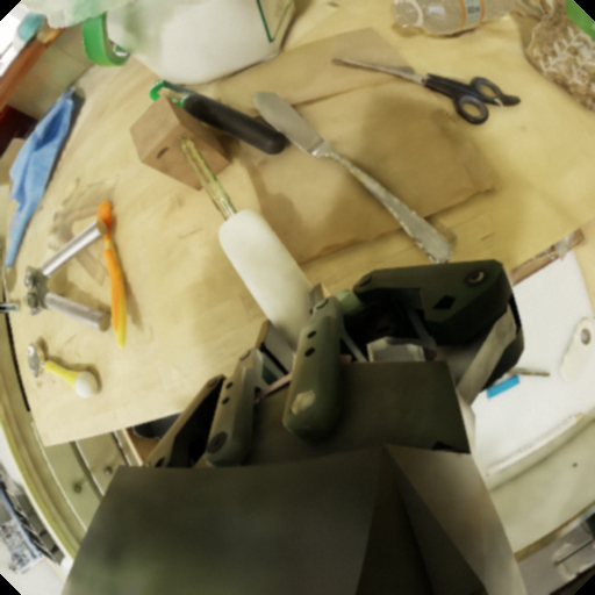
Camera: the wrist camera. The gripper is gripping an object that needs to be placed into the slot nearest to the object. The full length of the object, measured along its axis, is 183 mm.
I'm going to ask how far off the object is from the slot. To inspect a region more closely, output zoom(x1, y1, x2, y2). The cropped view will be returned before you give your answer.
zoom(120, 70, 240, 190)
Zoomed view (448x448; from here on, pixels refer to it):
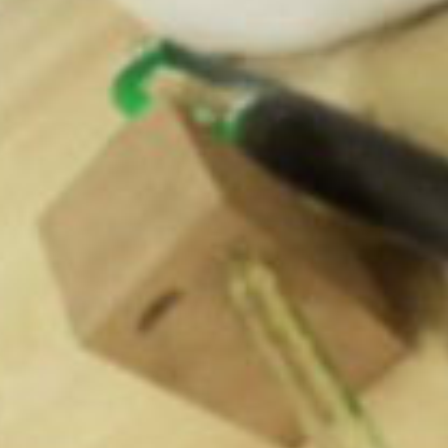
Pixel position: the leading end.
(222,253)
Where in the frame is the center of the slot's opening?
(156,309)
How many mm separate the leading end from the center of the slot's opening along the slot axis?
4 mm
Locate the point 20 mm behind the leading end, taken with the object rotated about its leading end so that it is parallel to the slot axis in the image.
(258,320)
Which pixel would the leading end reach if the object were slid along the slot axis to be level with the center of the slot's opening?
(216,242)
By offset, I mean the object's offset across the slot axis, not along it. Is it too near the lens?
Yes
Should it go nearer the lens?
No
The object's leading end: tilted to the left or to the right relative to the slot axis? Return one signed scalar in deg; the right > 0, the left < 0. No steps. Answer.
-4.5
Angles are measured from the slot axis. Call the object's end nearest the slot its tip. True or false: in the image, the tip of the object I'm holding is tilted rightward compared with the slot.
False
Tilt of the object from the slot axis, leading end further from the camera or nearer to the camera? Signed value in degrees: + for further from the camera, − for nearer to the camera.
-11.2
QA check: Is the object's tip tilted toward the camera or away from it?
The tip is tilted 11.2° toward the camera.
